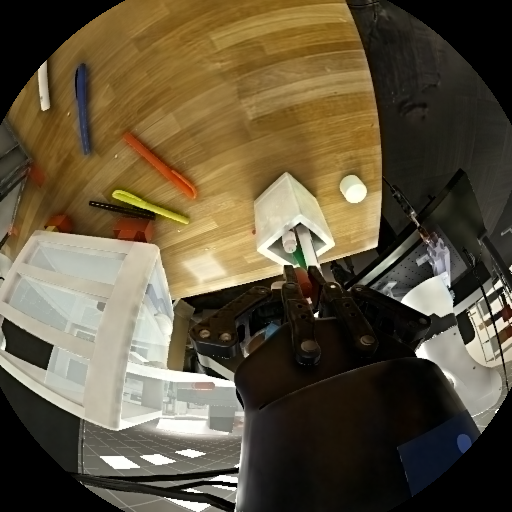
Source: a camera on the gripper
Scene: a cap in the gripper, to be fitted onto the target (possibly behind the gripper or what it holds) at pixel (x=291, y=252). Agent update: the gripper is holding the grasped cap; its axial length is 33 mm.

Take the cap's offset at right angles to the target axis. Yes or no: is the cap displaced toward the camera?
No
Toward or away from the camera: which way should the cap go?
Toward the camera
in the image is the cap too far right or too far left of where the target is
too far right
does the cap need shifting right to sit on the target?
no
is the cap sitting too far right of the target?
yes
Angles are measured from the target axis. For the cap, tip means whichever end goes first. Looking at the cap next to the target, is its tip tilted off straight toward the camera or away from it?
Its tip is tilted off away from the camera.
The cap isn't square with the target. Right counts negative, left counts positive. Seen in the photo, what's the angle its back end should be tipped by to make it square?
5°
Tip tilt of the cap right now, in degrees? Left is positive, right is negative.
+5°
